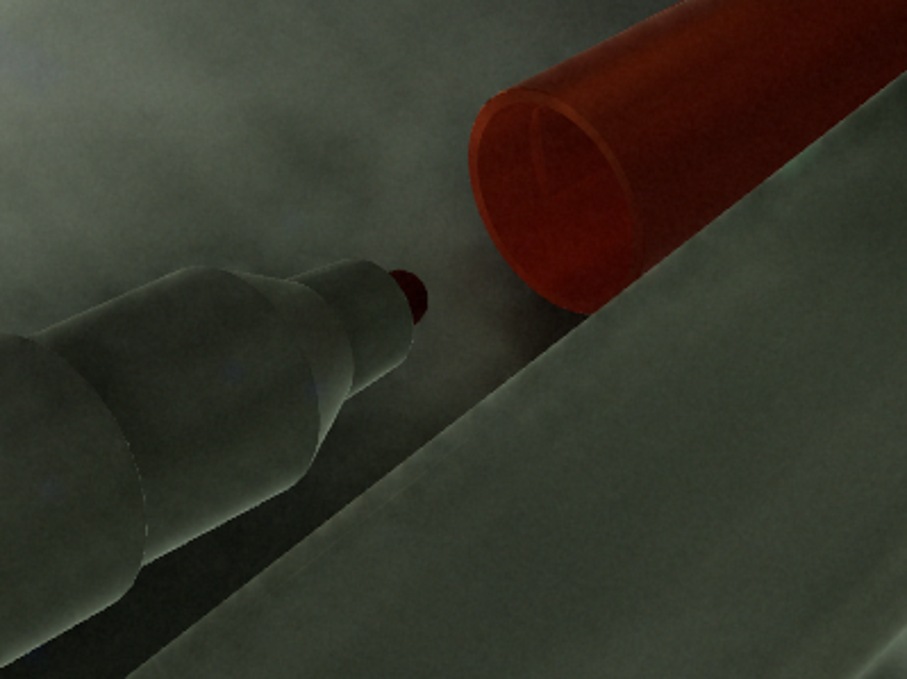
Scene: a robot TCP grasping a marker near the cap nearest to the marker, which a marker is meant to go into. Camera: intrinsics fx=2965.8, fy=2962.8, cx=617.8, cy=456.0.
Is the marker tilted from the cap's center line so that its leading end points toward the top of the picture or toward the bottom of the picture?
down
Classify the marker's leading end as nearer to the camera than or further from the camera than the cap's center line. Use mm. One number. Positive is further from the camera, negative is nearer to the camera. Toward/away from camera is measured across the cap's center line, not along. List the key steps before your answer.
Leading end at (416, 290), cap at (553, 203)
Gap along the axis ≈ 16.5 mm
Pushed straight in, it lands at (602, 188)
Its miss has a component of 50.2 px nearer to the camera
Scale that way ≈ 9.63 px/mm
Offset = 50.2 / 9.63 = 5.2 mm
So: -5.2
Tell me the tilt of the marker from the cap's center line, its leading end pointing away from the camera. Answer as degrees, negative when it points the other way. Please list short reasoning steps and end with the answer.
Leading end at (416, 290)
30 mm back along its center line: (44, 470)
If it were straight, that would be at (20, 509)
The difference has a component of 34.8 px nearer to the camera
At about 8.42 px/mm, that's 34.8 / 8.42 = 4.1 mm
Its back end leans asin(4.1 / 30) = 8° that way, so its leading end points further from the camera
So: 8
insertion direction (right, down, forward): [0.68, -0.43, 0.59]
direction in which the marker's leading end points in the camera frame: [0.61, -0.36, 0.70]
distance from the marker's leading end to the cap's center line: 5.3 mm
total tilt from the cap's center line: 8 degrees
